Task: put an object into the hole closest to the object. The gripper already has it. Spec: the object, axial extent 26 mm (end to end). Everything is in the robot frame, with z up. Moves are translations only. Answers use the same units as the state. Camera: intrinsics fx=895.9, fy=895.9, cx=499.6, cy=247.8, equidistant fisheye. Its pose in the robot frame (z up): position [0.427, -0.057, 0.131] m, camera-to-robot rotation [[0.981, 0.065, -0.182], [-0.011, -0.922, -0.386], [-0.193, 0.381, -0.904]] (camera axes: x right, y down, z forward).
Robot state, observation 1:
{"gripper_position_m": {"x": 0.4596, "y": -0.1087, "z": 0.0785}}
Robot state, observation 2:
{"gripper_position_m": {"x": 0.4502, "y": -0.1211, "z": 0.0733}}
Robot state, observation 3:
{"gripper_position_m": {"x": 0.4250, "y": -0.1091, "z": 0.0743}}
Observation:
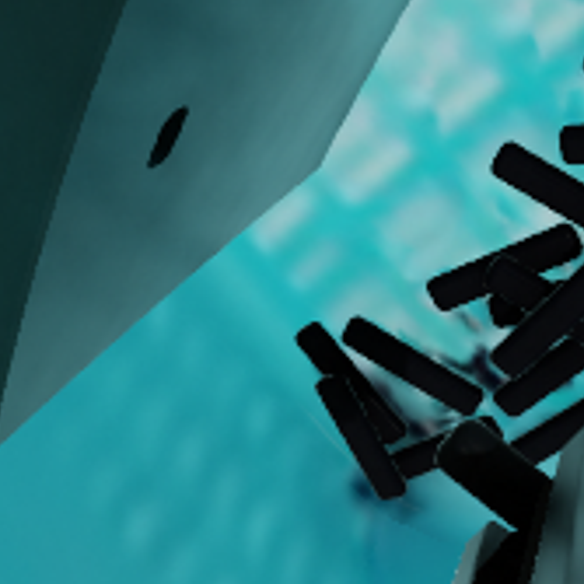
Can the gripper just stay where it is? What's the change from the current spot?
{"x": 0.0000, "y": 0.0000, "z": 0.0000}
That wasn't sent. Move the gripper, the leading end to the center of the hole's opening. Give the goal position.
{"x": 0.4005, "y": -0.0862, "z": 0.0700}
